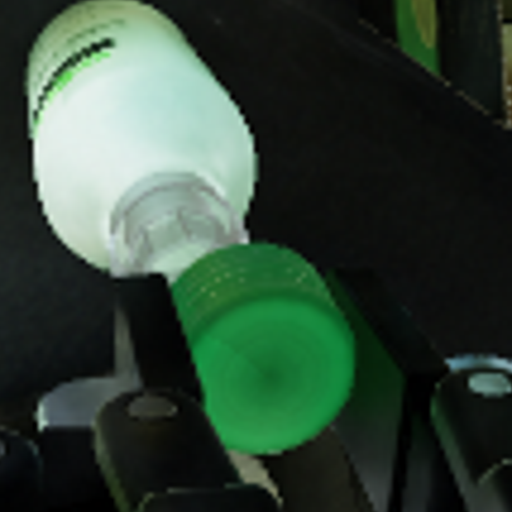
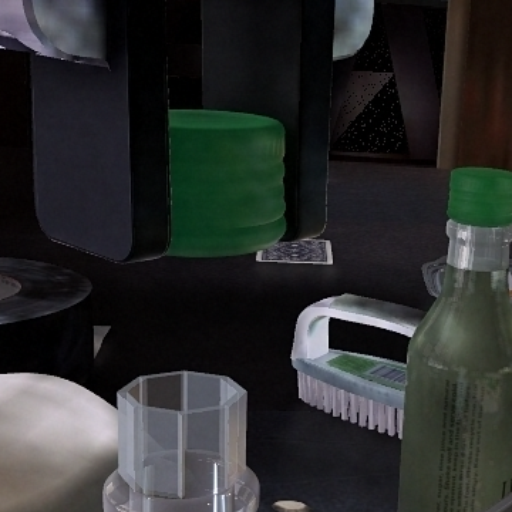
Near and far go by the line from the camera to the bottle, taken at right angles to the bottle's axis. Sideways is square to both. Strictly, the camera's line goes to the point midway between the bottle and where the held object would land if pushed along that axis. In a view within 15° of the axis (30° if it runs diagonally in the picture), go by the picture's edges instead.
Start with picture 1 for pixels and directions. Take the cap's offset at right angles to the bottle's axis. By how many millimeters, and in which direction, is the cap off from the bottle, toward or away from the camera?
5.5 mm toward the camera
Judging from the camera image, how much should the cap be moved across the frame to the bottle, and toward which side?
5.2 mm toward the left
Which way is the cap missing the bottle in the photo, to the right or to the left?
It's missing it to the right.
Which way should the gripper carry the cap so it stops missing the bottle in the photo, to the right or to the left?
It should carry it to the left.
